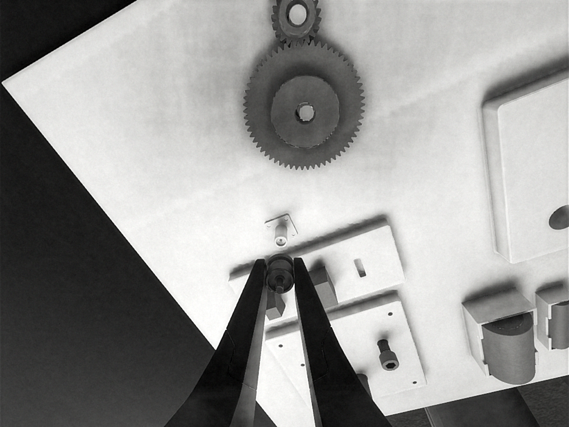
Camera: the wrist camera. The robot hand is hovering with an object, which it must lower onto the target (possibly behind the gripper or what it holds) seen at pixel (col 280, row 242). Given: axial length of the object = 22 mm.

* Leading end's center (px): [280, 266]
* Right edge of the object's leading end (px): [295, 266]
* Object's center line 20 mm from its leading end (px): [279, 287]
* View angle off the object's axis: 27.8°
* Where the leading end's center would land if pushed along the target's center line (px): [281, 236]
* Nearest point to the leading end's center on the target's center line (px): [279, 272]

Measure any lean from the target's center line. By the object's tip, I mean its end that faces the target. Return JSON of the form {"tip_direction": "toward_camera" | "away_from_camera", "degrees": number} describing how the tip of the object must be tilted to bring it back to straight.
{"tip_direction": "toward_camera", "degrees": 9.3}

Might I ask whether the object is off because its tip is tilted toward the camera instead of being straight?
No

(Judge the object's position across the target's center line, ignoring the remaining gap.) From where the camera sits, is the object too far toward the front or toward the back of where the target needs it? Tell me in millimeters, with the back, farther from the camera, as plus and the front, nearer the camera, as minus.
-3.9 mm

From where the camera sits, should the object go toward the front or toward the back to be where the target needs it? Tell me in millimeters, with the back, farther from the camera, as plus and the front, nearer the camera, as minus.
+3.9 mm
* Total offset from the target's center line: 4.0 mm
